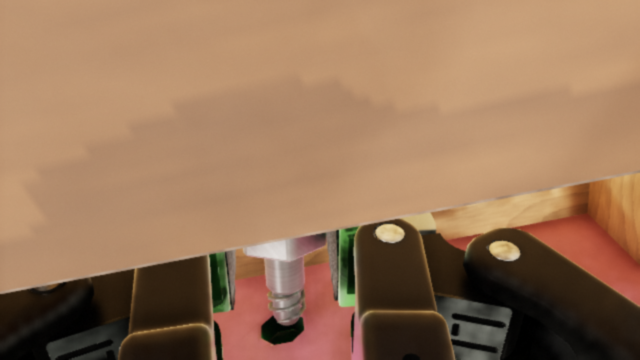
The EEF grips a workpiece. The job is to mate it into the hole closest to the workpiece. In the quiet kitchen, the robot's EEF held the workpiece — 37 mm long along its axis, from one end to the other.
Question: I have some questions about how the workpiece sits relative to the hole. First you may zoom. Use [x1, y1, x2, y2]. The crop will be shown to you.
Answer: [230, 180, 400, 350]
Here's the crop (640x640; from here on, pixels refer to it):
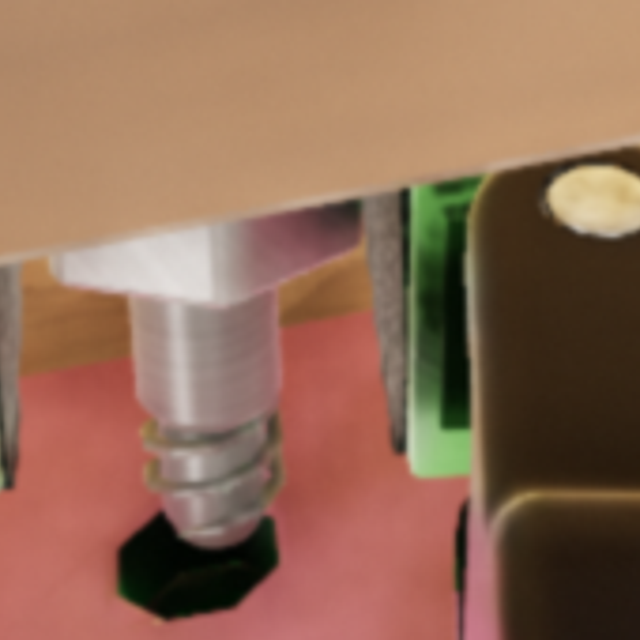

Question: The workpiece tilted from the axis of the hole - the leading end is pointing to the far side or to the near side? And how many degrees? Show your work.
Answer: Leading end at (217, 527)
20 mm back along its center line: (202, 273)
If it were straight, that would be at (161, 297)
The difference has a component of 17.2 px to the far side
At about 8.78 px/mm, that's 17.2 / 8.78 = 2.0 mm
Its rear end leans asin(2.0 / 20) = 6° that way, so its leading end points to the near side
Answer: near side, 6 deg

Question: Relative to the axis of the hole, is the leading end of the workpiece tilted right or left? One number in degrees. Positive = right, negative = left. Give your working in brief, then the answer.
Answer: Leading end at (217, 527)
20 mm back along its center line: (202, 273)
If it were straight, that would be at (161, 297)
The difference has a component of 46.6 px right
At about 15.35 px/mm, that's 46.6 / 15.35 = 3.0 mm
Its rear end leans asin(3.0 / 20) = 9° that way, so its leading end points left
Answer: -9

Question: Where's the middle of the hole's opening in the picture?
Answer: (195, 548)

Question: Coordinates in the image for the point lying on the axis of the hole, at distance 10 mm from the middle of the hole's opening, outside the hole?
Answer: (167, 439)

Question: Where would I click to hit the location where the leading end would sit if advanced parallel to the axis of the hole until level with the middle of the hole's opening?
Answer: (222, 548)

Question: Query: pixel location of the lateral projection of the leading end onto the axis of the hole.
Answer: (190, 528)

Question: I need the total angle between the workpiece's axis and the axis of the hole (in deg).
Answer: 10 deg
